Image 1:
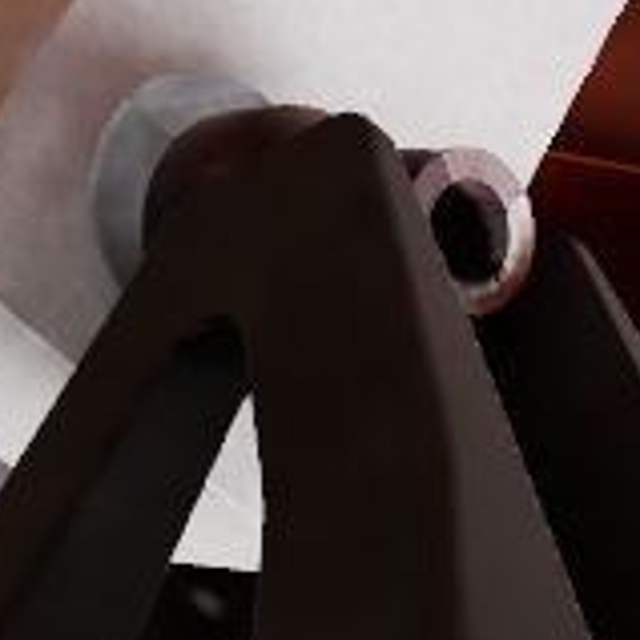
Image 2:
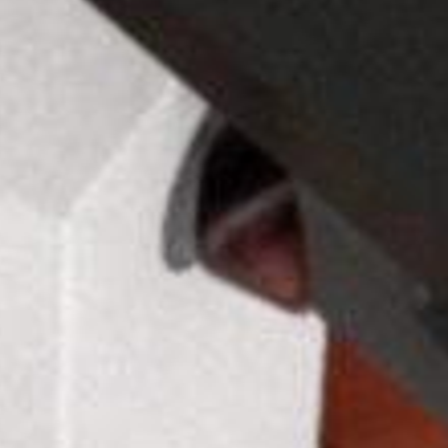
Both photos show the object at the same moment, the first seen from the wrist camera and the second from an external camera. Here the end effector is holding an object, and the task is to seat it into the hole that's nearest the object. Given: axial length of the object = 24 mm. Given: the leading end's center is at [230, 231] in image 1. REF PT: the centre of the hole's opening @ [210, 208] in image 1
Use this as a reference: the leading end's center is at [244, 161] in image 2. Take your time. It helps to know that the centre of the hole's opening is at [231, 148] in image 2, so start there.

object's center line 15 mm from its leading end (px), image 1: [374, 236]
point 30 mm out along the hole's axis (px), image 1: [509, 176]
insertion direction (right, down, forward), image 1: [-0.60, 0.11, 0.79]
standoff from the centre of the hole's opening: 2 mm
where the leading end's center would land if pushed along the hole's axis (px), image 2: [222, 151]
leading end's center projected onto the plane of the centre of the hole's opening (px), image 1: [216, 232]

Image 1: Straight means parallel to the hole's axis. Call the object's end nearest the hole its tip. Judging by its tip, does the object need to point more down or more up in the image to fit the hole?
down

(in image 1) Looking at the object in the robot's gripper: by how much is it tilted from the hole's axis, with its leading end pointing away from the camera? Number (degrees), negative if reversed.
-1

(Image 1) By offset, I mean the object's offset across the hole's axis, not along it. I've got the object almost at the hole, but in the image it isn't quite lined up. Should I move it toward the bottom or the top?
top

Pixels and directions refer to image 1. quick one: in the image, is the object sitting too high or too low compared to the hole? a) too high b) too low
b
